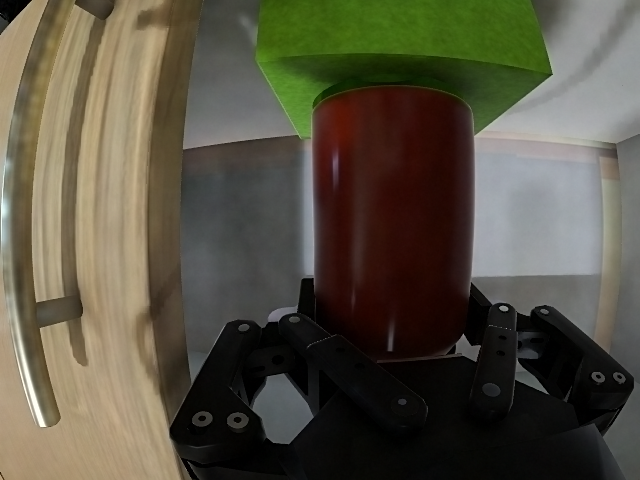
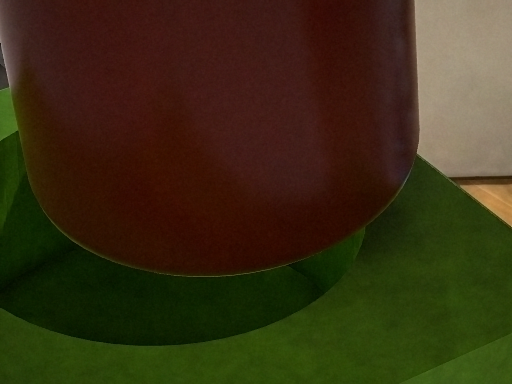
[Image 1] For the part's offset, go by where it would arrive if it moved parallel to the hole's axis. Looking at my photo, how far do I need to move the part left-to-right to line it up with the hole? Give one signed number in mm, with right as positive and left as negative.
-1.3 mm

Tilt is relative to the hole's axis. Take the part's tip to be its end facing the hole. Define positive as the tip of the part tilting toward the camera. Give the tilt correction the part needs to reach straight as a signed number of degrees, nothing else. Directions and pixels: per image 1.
-7

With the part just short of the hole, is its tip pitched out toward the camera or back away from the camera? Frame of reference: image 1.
Out toward the camera

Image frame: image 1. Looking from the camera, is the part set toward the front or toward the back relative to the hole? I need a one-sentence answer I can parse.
It is set toward the front.

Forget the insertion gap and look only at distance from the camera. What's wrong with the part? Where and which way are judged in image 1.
Too close to the camera.
